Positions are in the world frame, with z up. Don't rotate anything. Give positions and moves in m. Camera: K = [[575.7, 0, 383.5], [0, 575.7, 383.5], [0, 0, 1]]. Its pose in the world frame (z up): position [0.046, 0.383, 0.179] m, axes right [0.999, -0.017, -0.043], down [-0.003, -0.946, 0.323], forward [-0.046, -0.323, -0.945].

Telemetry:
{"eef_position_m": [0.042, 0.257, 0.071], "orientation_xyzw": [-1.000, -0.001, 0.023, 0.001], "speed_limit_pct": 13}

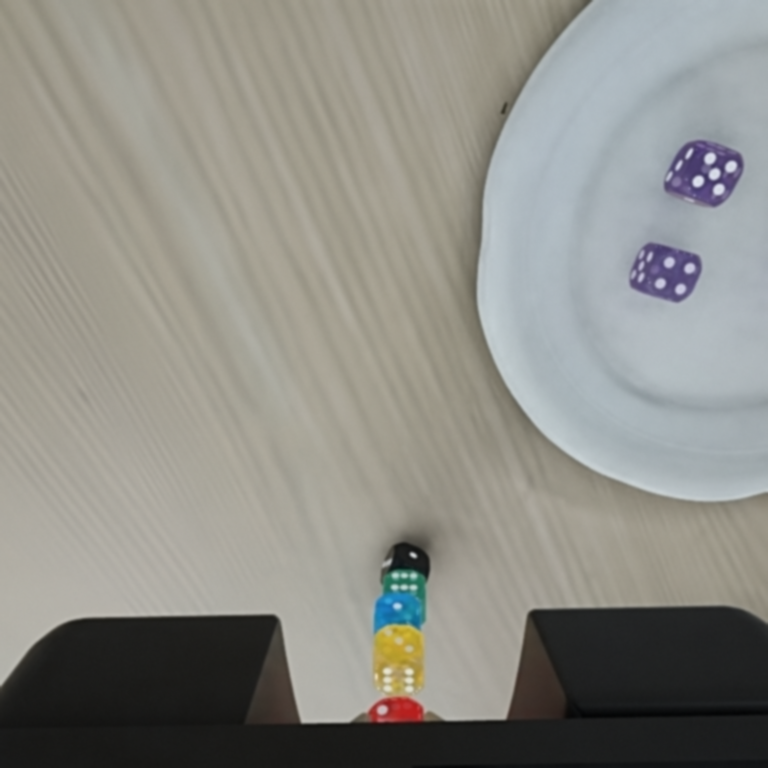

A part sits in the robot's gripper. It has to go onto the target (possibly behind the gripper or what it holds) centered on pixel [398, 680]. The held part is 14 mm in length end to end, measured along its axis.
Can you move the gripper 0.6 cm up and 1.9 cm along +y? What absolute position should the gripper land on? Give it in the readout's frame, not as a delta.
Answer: [0.042, 0.276, 0.077]
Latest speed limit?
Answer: 13%
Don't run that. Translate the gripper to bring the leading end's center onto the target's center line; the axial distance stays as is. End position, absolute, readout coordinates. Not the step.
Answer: [0.042, 0.258, 0.071]
